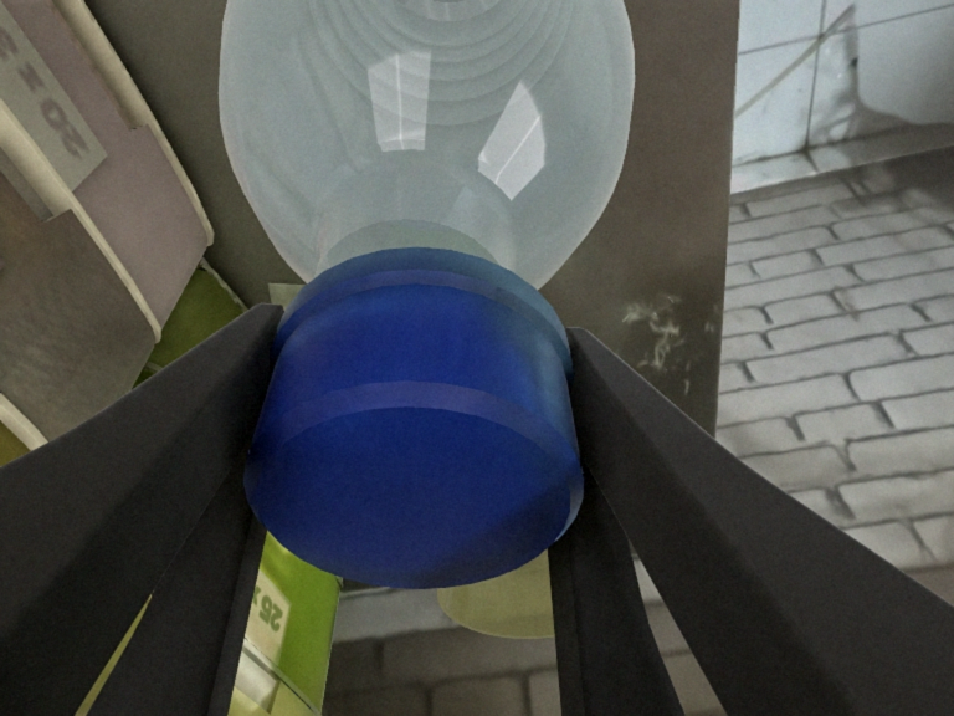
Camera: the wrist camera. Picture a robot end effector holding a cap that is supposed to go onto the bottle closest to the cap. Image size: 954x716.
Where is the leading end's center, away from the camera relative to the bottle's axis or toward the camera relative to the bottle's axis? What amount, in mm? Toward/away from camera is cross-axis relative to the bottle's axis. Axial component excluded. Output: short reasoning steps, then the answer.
Leading end at (423, 371), bottle at (412, 307)
Gap along the axis ≈ 10.3 mm
Pushed straight on, it lands at (427, 319)
Its miss has a component of 10.3 px away from the camera
Scale that way ≈ 5.98 px/mm
Offset = 10.3 / 5.98 = 1.7 mm
Answer: away, 1.7 mm
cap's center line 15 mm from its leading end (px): (418, 471)
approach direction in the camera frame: [-0.02, -0.67, 0.74]
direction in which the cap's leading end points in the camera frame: [-0.02, -0.68, 0.74]
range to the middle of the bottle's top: 8.4 cm
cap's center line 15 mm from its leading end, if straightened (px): (417, 470)
